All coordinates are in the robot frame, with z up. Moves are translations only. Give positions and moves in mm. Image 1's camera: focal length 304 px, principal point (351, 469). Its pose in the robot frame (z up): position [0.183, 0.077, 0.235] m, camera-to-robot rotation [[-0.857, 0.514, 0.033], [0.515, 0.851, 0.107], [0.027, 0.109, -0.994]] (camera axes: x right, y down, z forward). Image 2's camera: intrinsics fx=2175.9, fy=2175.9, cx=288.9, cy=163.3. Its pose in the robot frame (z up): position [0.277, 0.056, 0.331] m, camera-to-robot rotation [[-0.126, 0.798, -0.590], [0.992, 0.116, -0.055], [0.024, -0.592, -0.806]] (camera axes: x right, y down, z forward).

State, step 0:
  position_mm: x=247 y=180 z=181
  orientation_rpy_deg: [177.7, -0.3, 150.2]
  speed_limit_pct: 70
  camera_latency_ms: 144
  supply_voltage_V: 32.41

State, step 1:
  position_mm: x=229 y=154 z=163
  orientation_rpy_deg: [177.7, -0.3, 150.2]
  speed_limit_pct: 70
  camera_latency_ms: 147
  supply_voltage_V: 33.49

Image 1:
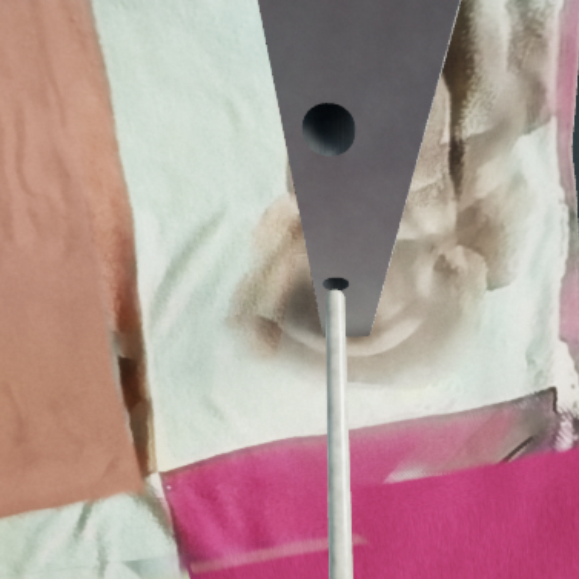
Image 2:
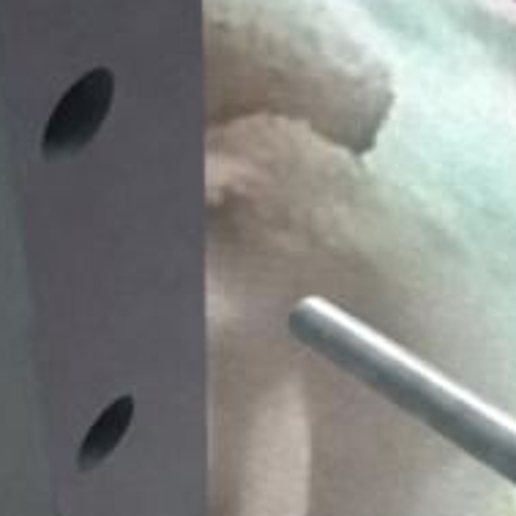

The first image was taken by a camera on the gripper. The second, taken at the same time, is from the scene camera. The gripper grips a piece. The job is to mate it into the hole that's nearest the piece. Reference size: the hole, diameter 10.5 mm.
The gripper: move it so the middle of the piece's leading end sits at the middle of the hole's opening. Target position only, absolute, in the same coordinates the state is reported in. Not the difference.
x=216 y=131 z=172
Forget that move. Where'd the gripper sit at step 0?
x=247 y=180 z=181
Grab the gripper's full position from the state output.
x=229 y=154 z=163
